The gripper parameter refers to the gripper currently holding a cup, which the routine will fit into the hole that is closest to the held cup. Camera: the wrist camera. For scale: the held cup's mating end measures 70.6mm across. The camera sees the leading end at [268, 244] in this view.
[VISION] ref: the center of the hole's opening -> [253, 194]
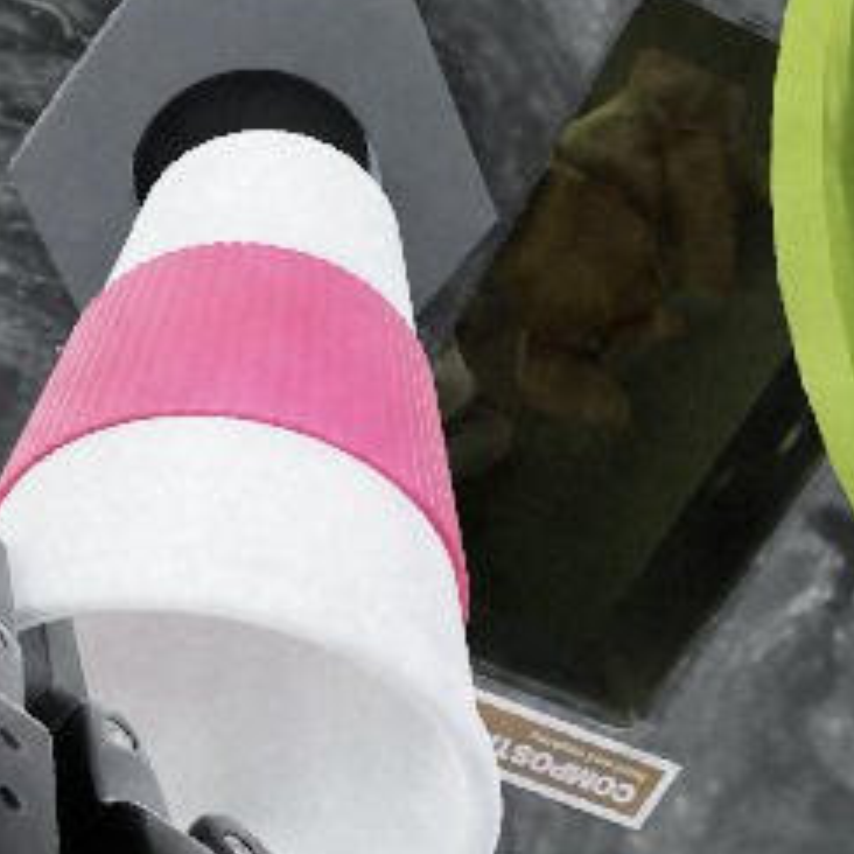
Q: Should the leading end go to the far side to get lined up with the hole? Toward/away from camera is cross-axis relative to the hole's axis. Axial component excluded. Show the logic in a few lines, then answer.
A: Leading end at [268, 244], hole at [253, 194]
Gap along the axis ≈ 29.1 mm
Pushed straight in, it lands at [264, 212]
Its miss has a component of 18.7 px to the far side
Scale that way ≈ 3.39 px/mm
Offset = 18.7 / 3.39 = 5.5 mm
Answer: no

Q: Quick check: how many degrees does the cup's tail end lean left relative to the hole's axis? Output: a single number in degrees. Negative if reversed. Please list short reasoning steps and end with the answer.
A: Leading end at [268, 244]
50 mm back along its center line: [251, 359]
If it were straight, that would be at [278, 316]
The difference has a component of 32.0 px left
At about 4.49 px/mm, that's 32.0 / 4.49 = 7.1 mm
Its tail end leans asin(7.1 / 50) = 8° that way, so its leading end points right
Answer: +8

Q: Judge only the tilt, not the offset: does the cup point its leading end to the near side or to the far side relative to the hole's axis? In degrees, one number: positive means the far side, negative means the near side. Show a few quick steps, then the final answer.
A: If it were straight, the cup would be seen about 19° from end-on
It's seen about 32° from end-on
Its tail end leans 32 - 19 = 13° to the far side, so its leading end points to the near side
Answer: -13

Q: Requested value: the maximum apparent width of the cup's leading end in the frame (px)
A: 257 px

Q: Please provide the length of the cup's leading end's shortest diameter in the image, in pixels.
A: 218 px

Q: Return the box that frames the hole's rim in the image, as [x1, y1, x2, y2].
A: [128, 69, 380, 311]

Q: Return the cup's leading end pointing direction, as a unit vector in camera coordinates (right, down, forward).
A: [0.11, -0.52, 0.85]

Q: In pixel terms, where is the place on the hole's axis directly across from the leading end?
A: [257, 225]
